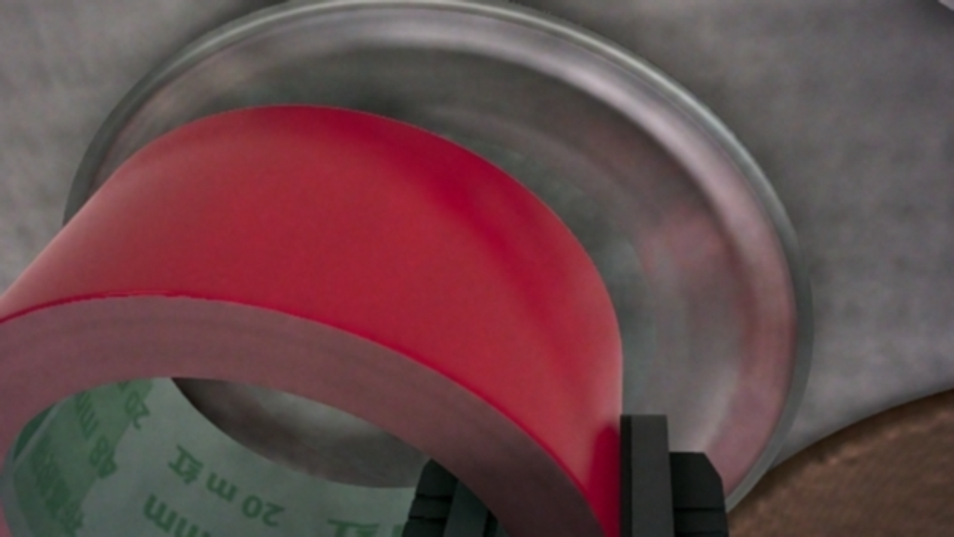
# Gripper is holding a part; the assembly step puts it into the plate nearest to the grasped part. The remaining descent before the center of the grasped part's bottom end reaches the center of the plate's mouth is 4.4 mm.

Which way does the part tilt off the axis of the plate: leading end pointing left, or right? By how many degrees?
Right, 1°

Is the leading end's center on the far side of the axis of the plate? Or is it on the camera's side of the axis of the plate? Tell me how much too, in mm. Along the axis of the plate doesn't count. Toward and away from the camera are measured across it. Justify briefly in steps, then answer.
Leading end at x=345, y=353, plate at x=425, y=365
Gap along the axis ≈ 4.4 mm
Pushed straight in, it lands at x=350, y=339
Its miss has a component of 4.2 px towards the camera
Scale that way ≈ 4.03 px/mm
Offset = 4.2 / 4.03 = 1.0 mm
Answer: Camera's side, 1.0 mm

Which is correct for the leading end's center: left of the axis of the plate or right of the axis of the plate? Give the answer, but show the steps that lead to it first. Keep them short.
Leading end at x=345, y=353, plate at x=425, y=365
Gap along the axis ≈ 4.4 mm
Pushed straight in, it lands at x=350, y=339
Its miss has a component of 79.1 px left
Scale that way ≈ 5.26 px/mm
Offset = 79.1 / 5.26 = 15.0 mm
Answer: Left
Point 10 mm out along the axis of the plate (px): x=416, y=400
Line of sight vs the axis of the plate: 41°
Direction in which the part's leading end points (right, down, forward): [0.14, -0.60, 0.79]
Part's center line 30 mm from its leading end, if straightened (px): x=301, y=473
